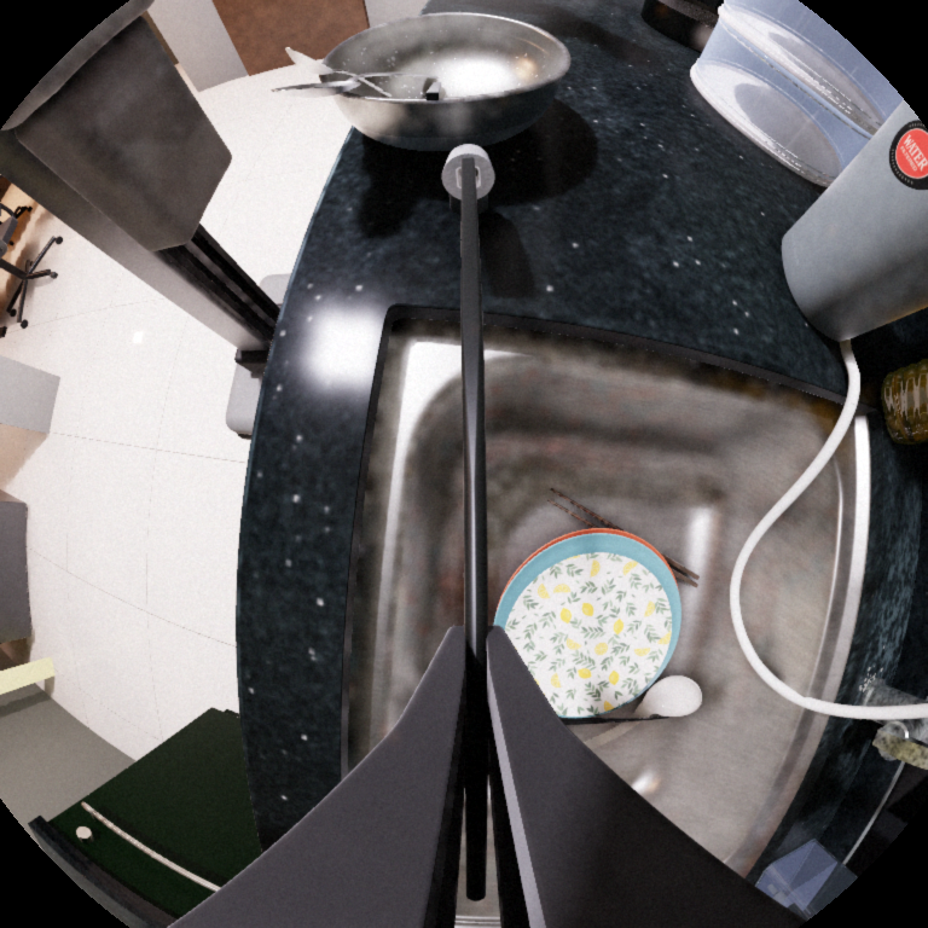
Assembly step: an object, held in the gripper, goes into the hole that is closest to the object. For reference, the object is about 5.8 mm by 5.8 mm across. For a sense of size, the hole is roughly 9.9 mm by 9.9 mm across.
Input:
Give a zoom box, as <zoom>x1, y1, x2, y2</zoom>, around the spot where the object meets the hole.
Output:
<zoom>410, 70, 540, 200</zoom>
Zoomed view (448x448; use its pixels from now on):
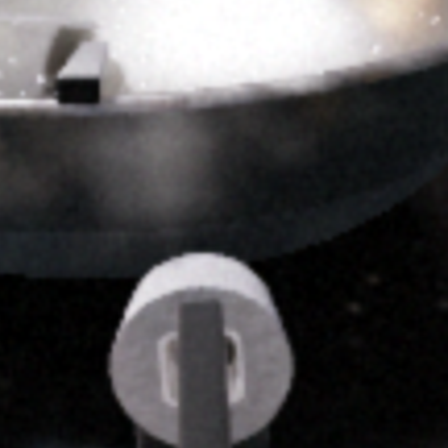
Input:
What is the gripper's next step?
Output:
Tilt the object's tail end 16° toward the top of the picture, pivoting on its leading end. Shift the object 9.5 mm toward the bottom of the picture. Then guide it straight in.
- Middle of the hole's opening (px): (201, 368)
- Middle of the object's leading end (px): (201, 317)
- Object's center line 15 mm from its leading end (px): (202, 363)
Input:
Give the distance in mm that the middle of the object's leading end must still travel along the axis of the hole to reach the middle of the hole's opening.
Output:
Unclear when looking along the axis: about 1 to 23 mm. A look from the side would help.
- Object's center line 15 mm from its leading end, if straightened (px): (201, 333)
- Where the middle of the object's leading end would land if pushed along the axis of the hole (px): (201, 306)
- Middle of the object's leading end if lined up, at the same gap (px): (201, 383)
